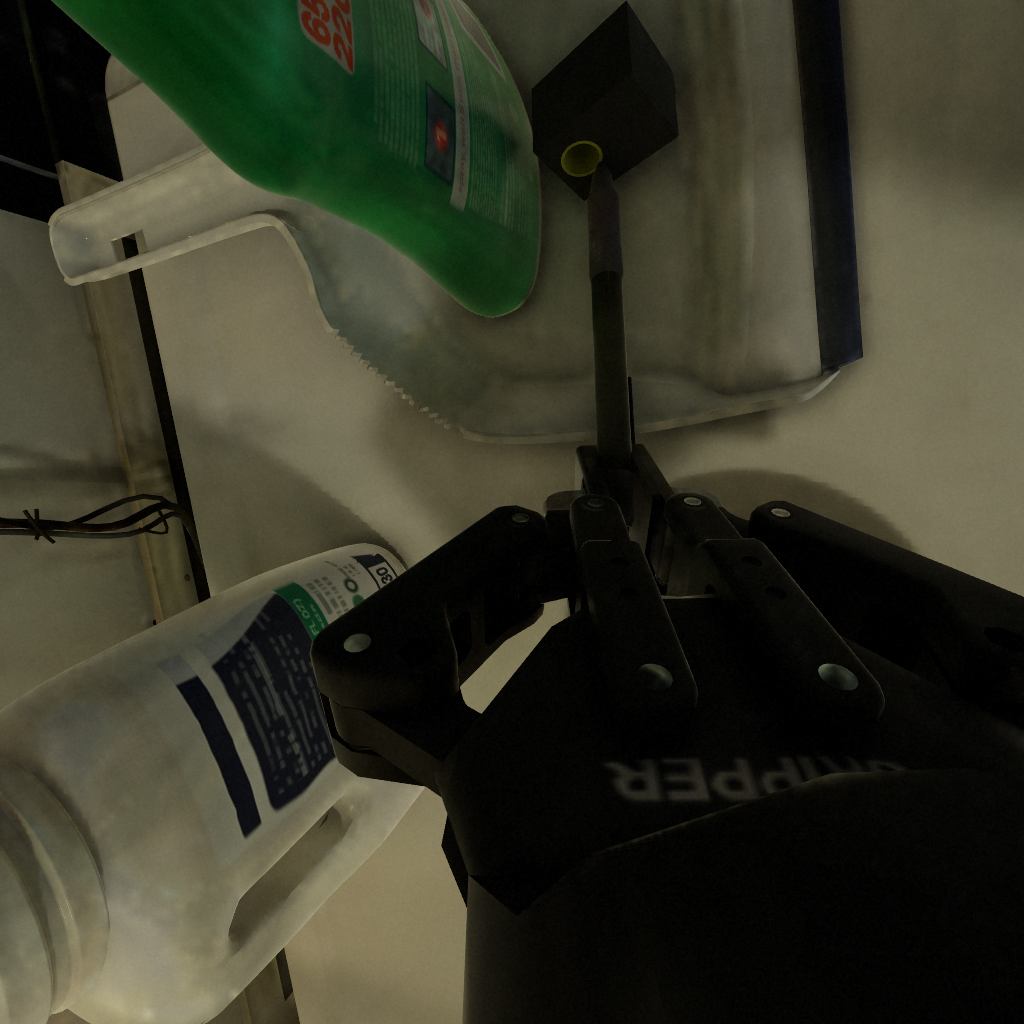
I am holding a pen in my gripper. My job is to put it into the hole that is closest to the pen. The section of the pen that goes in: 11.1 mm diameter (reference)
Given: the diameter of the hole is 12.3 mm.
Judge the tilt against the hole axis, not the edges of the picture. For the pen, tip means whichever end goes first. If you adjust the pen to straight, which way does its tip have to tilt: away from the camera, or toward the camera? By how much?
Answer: Toward the camera, 2 degrees

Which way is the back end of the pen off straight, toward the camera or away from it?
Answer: Toward the camera, by 2°.

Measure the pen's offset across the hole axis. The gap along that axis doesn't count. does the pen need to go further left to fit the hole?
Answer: yes

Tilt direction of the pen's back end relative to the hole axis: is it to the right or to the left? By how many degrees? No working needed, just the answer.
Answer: 1° left

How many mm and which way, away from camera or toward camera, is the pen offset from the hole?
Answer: 1.7 mm away from the camera.
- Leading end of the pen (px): [601, 164]
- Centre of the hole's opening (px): [581, 159]
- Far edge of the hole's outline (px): [582, 174]
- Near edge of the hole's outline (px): [580, 143]
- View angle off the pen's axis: 42°
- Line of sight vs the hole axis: 44°
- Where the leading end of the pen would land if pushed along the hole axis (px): [600, 160]
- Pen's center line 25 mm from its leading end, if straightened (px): [604, 225]
